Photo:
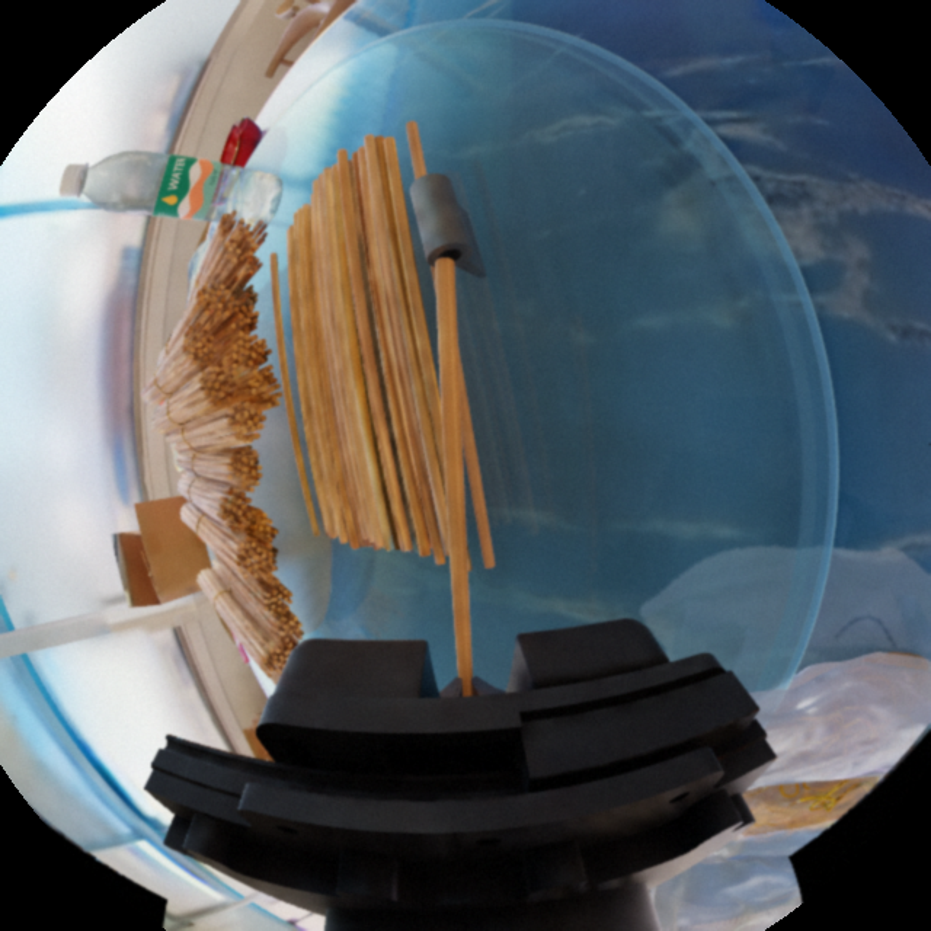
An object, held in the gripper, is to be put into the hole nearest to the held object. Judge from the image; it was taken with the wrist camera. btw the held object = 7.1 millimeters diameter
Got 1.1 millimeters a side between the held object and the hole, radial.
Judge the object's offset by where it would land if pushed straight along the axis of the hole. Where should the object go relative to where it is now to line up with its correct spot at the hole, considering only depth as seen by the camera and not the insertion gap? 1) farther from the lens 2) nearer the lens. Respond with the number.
1
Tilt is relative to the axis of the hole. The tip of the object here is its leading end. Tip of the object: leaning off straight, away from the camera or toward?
Toward
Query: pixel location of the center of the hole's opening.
(450, 256)
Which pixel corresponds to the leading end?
(444, 261)
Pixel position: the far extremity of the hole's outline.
(451, 262)
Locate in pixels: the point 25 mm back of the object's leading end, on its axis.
(447, 322)
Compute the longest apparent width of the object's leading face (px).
19 px
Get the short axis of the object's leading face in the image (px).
8 px
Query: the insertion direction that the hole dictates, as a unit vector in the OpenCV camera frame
[-0.23, -0.97, 0.03]
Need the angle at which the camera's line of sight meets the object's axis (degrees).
63.8°
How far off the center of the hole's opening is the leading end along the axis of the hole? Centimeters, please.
0.34 cm
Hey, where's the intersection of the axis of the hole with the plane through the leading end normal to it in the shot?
(451, 263)
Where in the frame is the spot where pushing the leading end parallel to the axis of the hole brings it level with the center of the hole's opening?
(442, 254)
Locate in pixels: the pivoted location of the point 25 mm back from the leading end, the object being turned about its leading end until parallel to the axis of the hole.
(459, 318)
